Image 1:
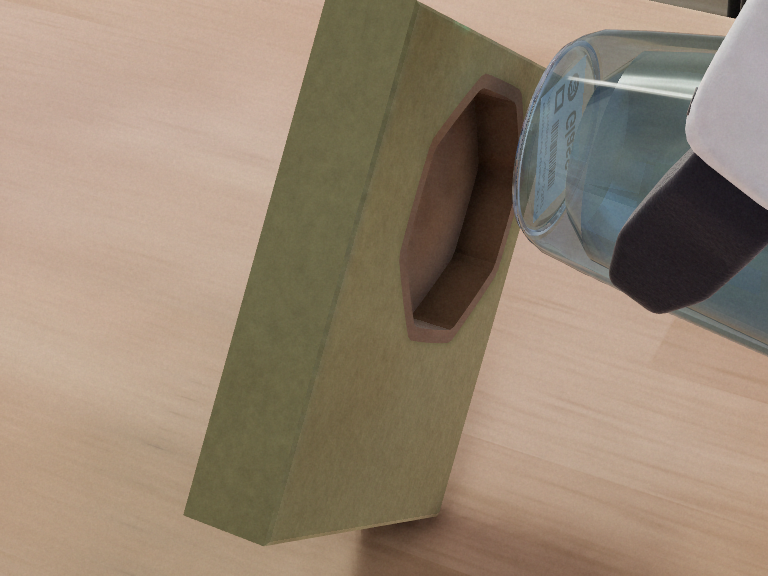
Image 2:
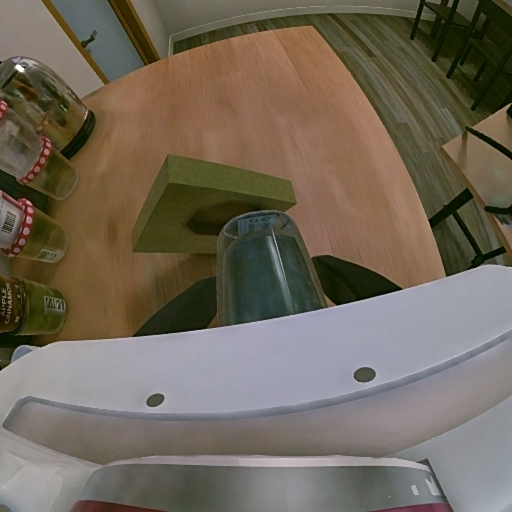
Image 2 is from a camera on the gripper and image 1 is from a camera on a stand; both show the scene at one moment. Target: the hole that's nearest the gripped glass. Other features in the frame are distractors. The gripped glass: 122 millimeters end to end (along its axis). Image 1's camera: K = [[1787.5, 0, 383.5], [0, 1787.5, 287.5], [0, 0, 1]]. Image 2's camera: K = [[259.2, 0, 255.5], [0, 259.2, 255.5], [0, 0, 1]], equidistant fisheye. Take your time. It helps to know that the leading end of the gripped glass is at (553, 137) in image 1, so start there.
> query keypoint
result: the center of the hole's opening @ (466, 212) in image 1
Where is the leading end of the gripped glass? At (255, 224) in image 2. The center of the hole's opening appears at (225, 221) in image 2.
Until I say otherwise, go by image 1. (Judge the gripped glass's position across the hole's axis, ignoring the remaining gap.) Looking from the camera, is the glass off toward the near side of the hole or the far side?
Far side
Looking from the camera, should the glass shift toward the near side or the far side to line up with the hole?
Near side
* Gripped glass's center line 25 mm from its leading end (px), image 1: (654, 164)
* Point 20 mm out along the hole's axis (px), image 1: (545, 234)
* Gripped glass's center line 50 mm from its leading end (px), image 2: (269, 295)
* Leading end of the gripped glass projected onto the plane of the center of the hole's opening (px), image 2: (252, 209)
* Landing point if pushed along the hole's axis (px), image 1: (507, 125)
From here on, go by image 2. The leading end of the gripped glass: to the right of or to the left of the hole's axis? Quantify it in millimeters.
Right, 21.2 mm
